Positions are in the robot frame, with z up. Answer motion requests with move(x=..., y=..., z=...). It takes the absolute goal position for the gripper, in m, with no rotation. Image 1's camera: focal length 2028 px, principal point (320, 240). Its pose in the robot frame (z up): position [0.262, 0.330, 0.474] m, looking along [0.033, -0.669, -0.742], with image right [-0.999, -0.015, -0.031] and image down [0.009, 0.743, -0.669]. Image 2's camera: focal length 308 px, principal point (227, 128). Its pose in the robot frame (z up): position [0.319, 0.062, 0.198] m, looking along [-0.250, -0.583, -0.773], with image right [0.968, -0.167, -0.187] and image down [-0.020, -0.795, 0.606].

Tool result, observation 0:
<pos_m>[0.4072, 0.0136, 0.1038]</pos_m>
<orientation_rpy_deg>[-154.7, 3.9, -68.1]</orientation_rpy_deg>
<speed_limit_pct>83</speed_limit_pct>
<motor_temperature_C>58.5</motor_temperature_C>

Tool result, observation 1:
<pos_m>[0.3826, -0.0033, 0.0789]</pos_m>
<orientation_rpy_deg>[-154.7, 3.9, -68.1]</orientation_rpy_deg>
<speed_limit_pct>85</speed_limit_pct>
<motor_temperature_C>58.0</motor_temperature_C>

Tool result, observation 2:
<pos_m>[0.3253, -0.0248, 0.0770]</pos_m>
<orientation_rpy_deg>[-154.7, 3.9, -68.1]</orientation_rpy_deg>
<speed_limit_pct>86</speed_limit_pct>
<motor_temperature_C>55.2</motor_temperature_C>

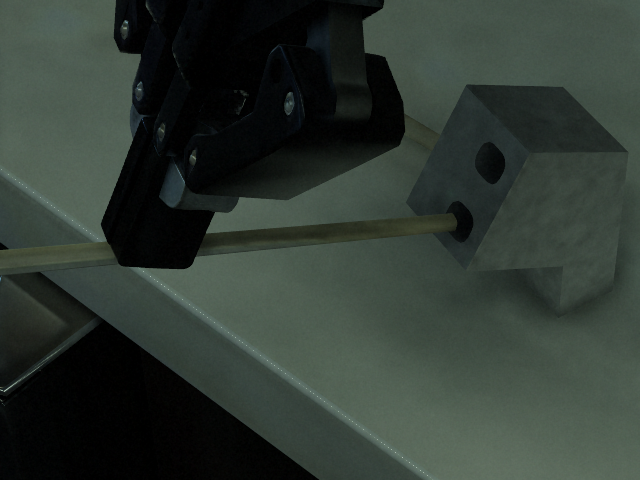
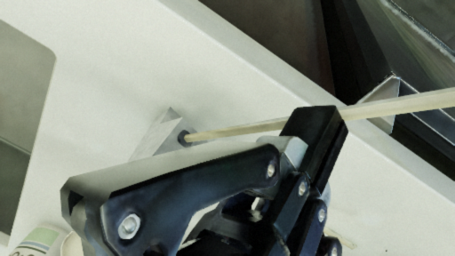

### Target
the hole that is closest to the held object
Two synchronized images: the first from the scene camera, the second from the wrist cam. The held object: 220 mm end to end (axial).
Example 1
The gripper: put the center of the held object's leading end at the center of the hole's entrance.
move(x=0.3236, y=-0.0260, z=0.0758)

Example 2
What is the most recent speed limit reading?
86%
